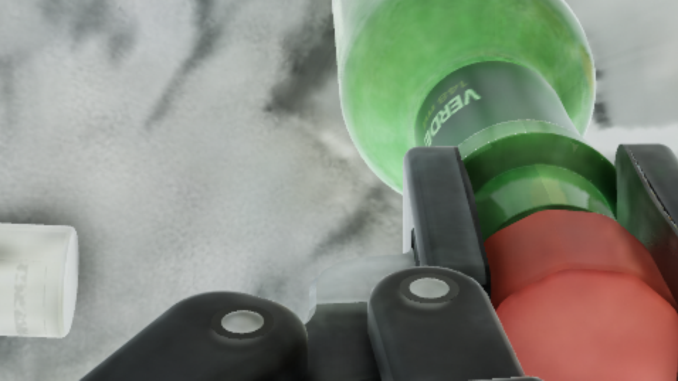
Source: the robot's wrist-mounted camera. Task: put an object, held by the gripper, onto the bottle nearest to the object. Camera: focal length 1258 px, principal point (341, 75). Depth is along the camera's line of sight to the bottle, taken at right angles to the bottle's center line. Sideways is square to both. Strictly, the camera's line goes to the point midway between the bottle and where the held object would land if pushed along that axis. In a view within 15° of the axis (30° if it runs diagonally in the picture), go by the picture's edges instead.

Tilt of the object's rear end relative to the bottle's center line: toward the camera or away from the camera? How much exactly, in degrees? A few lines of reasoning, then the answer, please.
If it were straight, the object would be seen about 28° from end-on
It's seen about 31° from end-on
Its rear end leans 31 - 28 = 3° away from the camera, so its leading end points toward the camera
=> away, 3°
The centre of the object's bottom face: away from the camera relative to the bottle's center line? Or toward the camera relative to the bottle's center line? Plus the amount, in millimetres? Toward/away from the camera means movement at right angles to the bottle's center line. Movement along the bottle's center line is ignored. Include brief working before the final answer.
Leading end at (557, 296), bottle at (553, 282)
Gap along the axis ≈ 3.4 mm
Pushed straight on, it lands at (552, 284)
Its miss has a component of 1.7 px away from the camera
Scale that way ≈ 7.4 px/mm
Offset = 1.7 / 7.4 = 0.2 mm
=> away, 0.2 mm
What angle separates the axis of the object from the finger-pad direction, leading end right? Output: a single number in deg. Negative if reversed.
0
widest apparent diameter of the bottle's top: 167 px
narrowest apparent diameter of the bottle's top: 149 px
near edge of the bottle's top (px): (523, 210)
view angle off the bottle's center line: 28°
